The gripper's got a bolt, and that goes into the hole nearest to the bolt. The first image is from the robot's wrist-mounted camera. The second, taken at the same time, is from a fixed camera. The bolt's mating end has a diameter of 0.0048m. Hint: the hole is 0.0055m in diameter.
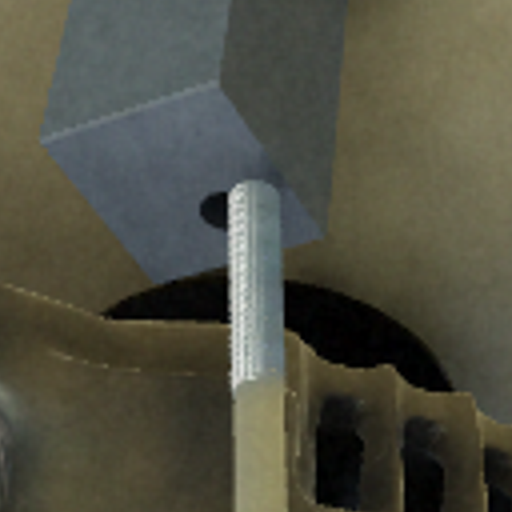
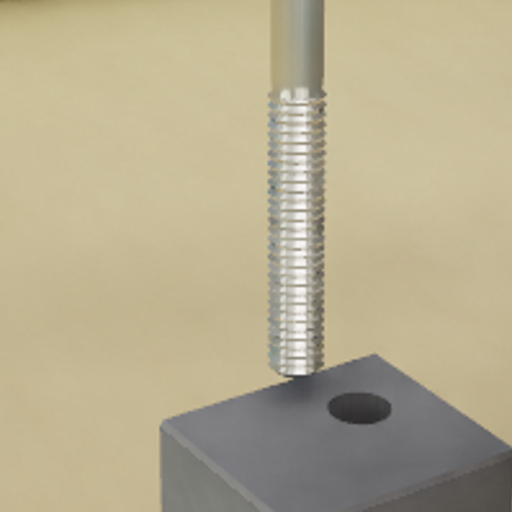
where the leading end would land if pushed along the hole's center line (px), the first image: x=256, y=176
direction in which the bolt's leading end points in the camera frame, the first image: [0.02, -0.80, 0.60]
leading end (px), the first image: x=254, y=193
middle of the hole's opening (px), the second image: x=359, y=408
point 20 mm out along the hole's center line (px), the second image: x=369, y=190
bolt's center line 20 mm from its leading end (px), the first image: x=257, y=355
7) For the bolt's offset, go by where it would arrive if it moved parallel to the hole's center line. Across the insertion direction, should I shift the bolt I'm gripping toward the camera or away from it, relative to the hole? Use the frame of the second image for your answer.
I should shift it toward the camera.
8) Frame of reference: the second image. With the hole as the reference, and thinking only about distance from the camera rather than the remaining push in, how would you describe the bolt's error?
Further from the camera than the target
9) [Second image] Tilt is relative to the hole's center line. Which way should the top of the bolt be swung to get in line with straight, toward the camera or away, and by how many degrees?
Toward the camera, 6°
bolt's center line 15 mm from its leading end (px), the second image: x=296, y=203
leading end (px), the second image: x=295, y=371
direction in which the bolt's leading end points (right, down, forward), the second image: [0.03, 0.91, 0.42]
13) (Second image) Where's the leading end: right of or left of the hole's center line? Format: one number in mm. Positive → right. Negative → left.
-6
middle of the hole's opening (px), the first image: x=227, y=211
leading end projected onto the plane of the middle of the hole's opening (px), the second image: x=295, y=393
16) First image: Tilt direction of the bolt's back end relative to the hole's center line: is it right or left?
right
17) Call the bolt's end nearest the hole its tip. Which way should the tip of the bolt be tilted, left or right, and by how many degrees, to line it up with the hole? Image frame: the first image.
Right, 6 degrees
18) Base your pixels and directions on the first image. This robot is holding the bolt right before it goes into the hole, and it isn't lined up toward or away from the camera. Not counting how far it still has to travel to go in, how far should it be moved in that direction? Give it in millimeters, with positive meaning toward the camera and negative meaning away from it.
-5 mm
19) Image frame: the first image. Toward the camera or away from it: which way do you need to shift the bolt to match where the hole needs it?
Away
